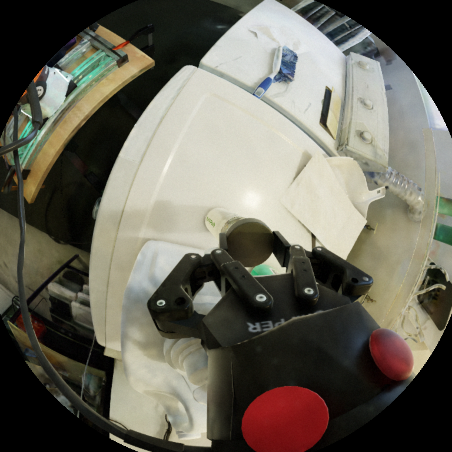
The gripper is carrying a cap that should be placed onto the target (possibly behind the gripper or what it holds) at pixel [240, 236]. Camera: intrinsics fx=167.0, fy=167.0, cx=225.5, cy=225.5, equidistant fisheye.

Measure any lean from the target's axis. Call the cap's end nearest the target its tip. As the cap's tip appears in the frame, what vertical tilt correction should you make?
Tip tilted down

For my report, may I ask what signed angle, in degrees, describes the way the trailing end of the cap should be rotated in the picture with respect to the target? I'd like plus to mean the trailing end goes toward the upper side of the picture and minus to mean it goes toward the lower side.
+6°

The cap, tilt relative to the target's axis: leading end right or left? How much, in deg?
right, 13°

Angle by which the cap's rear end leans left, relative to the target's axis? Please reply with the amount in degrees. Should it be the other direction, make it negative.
13
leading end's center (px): (248, 241)
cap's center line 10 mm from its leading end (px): (250, 245)
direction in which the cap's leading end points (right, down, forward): [-0.08, -0.33, 0.94]
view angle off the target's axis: 28°

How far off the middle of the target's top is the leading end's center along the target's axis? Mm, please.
Can't tell exactly from this far: about 13 to 34 mm. A closer look would settle it.
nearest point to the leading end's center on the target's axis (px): (249, 243)
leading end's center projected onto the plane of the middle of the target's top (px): (239, 234)
